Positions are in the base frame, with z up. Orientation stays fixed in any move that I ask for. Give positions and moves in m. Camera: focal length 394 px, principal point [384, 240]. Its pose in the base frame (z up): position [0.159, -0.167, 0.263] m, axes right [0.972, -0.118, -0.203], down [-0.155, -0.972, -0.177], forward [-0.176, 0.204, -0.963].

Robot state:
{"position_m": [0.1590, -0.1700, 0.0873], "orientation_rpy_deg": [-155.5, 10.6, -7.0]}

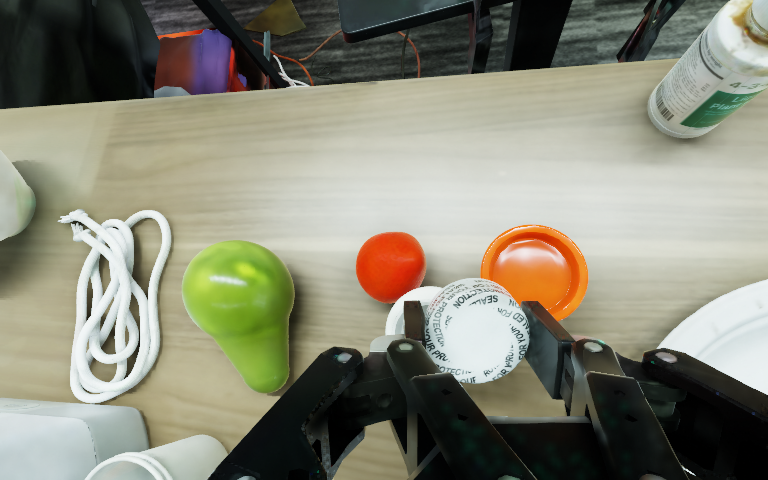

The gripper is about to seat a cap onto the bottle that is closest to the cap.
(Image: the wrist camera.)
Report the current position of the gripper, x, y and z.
[0.1590, -0.1700, 0.0873]
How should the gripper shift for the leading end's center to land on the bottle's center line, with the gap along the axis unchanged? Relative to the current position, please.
[-0.0206, -0.0045, 0.0000]
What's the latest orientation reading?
[-155.5, 10.6, -7.0]
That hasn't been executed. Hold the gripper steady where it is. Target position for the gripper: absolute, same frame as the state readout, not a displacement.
[0.1590, -0.1700, 0.0873]
